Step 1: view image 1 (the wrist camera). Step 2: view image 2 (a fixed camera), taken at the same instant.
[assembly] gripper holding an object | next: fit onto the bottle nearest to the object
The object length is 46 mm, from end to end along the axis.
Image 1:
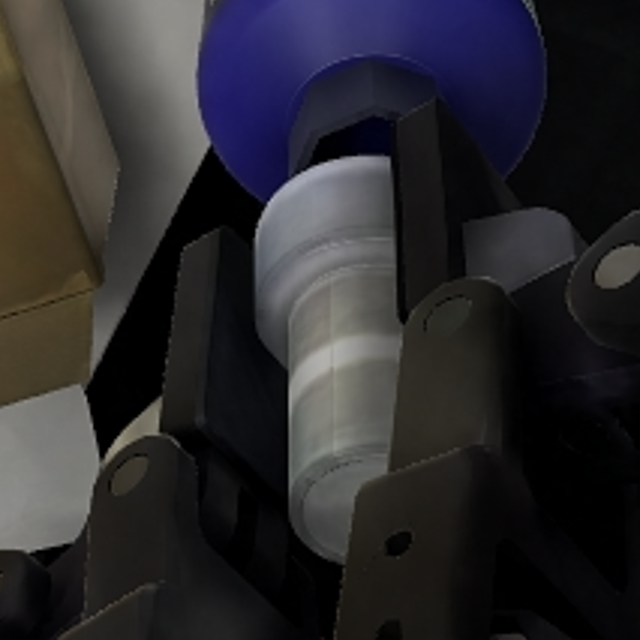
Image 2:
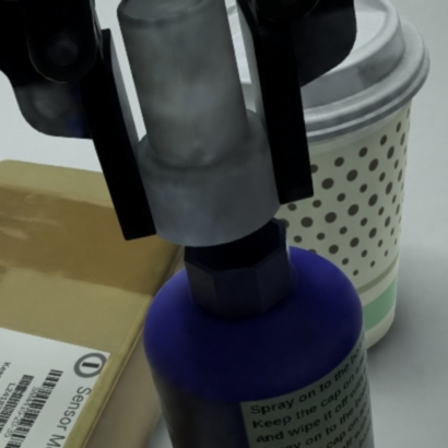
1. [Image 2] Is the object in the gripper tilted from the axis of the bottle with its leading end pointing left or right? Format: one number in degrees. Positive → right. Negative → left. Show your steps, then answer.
Leading end at (214, 203)
30 mm back along its center line: (185, 74)
If it were straight, that would be at (187, 72)
The difference has a component of 2.3 px left
At about 5.37 px/mm, that's 2.3 / 5.37 = 0.4 mm
Its tail end leans asin(0.4 / 30) = 1° that way, so its leading end points right
=> 1
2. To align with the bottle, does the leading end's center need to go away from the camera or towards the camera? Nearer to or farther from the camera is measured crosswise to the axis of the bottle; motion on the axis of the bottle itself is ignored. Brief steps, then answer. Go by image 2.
Image 2: leading end at (214, 203), bottle at (234, 241)
Image 1: leading end at (367, 244), bottle at (376, 180)
Let g be the gap along the axis, d the offset away from image 2's camera, and s the offset to the right in image 2
s ≈ -2.5 mm
In image 2 it looks 8.4 mm out along the axis: 0.81 g + 0.59 d = 8.4
In image 1 it looks 8.2 mm out along the axis: 0.58 g - 0.71 d - 0.41 s = 8.2
Solving: g = 11.1 mm, d = -1.0 mm
=> away
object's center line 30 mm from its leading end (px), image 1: (375, 411)
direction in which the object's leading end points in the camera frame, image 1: [0.01, -0.61, 0.79]
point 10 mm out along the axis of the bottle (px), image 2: (227, 203)
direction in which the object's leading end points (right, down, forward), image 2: [0.24, 0.73, 0.64]
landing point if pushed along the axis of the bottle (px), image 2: (223, 246)
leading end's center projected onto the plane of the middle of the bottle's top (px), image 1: (365, 194)
